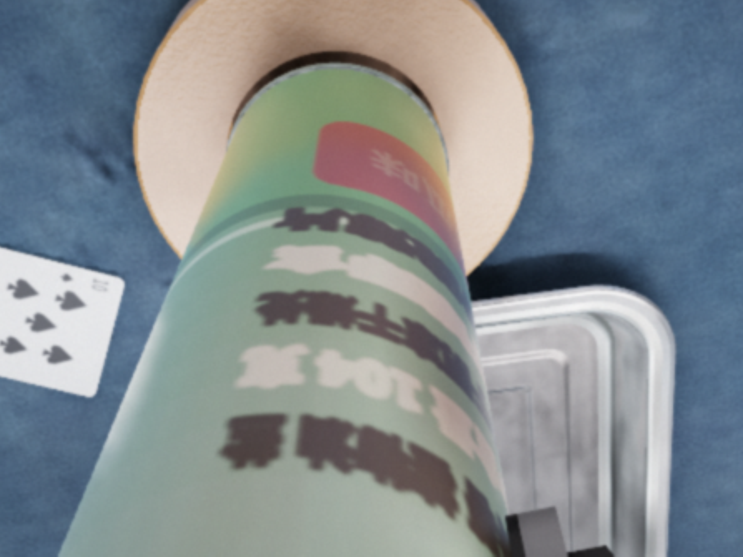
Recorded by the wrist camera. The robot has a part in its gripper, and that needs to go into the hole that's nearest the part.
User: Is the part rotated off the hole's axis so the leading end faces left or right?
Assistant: Right

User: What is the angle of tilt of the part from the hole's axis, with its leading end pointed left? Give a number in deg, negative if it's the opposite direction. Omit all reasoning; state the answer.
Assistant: -3

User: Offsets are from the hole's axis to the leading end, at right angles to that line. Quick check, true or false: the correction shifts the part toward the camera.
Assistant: False

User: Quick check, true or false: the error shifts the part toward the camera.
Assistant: True

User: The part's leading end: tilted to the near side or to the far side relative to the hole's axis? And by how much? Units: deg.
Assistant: 1 deg to the far side

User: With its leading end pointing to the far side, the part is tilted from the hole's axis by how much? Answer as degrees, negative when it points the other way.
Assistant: 1

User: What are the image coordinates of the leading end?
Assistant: (337, 171)

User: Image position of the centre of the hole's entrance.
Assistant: (335, 157)

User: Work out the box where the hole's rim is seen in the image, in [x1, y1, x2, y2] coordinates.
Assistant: [226, 51, 442, 252]

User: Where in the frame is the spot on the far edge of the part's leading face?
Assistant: (342, 269)

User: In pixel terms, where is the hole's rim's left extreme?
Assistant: (226, 162)

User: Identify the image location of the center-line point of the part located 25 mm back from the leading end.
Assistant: (333, 205)

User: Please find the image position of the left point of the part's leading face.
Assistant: (226, 174)

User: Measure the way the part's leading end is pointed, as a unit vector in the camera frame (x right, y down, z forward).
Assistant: [0.01, -0.45, 0.89]

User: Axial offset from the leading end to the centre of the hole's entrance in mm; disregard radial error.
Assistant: 13.7 mm

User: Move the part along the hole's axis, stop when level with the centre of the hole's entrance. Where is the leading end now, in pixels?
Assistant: (336, 154)

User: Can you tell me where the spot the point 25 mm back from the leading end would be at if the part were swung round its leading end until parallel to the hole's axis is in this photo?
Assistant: (339, 206)
